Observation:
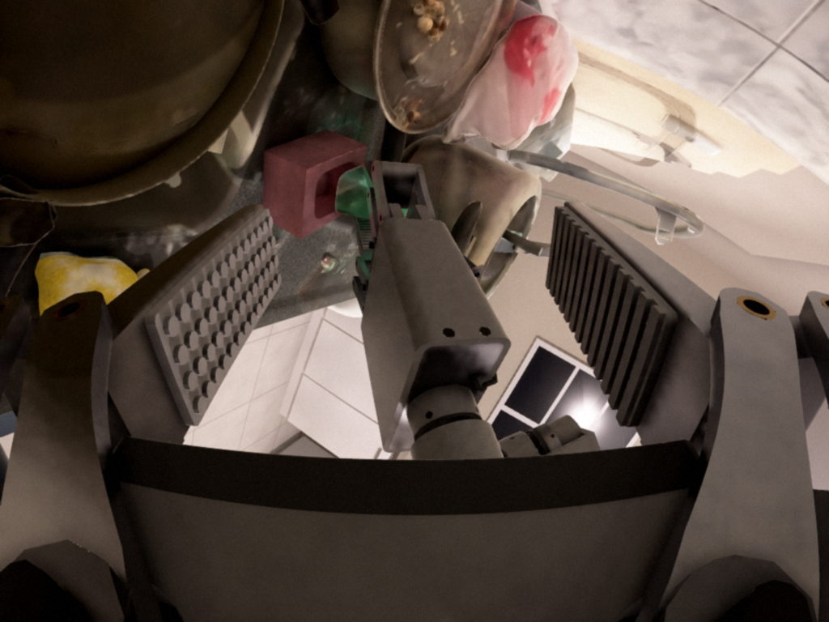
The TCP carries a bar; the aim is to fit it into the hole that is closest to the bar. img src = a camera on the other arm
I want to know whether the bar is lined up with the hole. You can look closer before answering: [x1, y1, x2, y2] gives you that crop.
[280, 140, 380, 240]
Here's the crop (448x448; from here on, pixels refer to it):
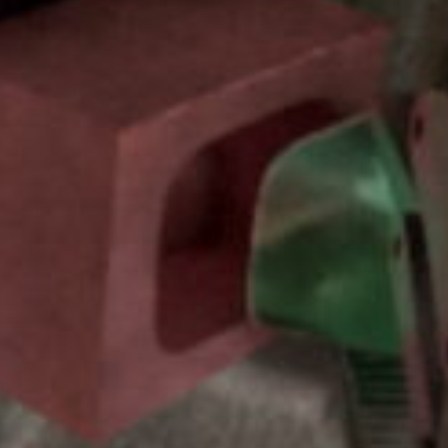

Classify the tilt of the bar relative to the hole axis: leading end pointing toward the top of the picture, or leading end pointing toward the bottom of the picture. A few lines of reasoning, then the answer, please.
Leading end at x=333, y=215
10 mm back along its center line: x=374, y=235
If it were straight, that would be at x=375, y=234
The difference has a component of 1.6 px toward the bottom of the picture
At about 5.37 px/mm, that's 1.6 / 5.37 = 0.3 mm
Its rear end leans asin(0.3 / 10) = 2° that way, so its leading end points toward the top of the picture
So: Up

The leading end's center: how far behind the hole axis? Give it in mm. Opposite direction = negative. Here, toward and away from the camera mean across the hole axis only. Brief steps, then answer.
Leading end at x=333, y=215, hole at x=247, y=226
Gap along the axis ≈ 6.4 mm
Pushed straight in, it lands at x=306, y=202
Its miss has a component of 42.9 px away from the viewer
Scale that way ≈ 2.68 px/mm
Offset = 42.9 / 2.68 = 16.0 mm
So: 16.0
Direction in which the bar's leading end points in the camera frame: [-0.82, -0.51, 0.27]
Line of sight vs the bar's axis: 59°
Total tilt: 3°
